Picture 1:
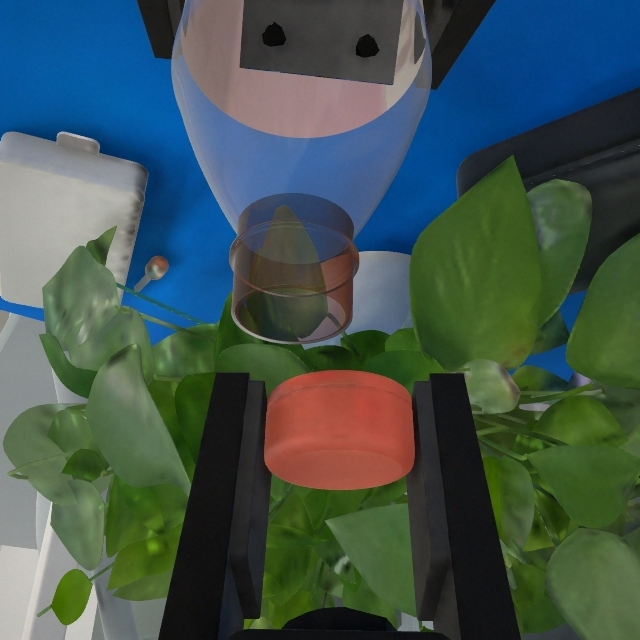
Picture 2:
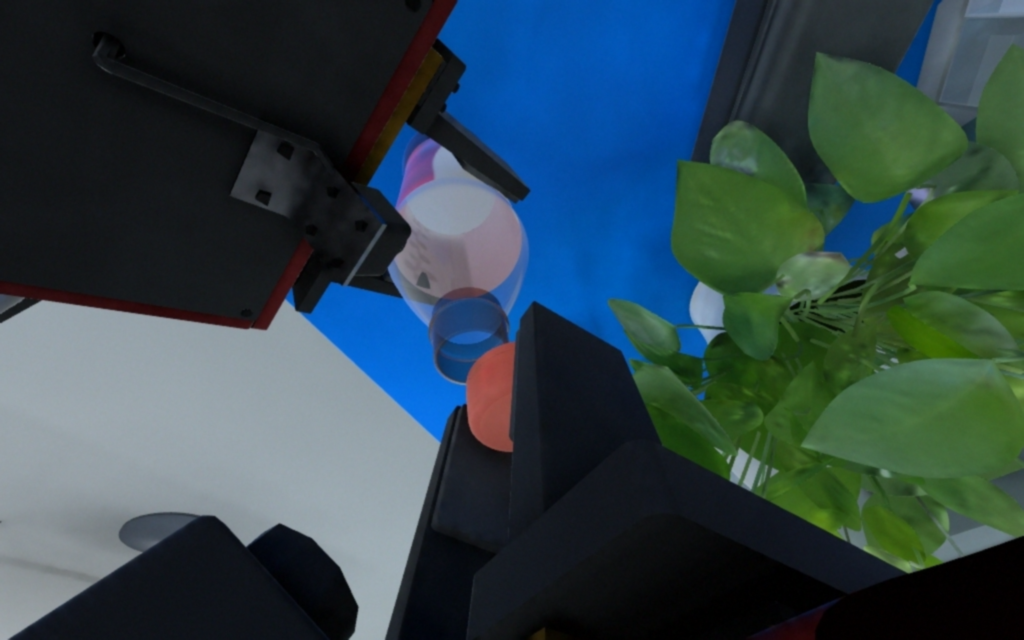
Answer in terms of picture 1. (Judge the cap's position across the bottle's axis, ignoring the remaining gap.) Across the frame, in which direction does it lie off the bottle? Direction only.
right

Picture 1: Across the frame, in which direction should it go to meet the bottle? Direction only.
left

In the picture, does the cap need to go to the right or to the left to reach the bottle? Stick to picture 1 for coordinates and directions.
It needs to go to the left.

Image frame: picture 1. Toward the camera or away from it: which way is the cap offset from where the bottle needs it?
Away

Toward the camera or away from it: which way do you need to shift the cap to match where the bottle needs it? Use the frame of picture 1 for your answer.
Toward

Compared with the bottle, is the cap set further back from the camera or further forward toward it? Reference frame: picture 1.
Further back
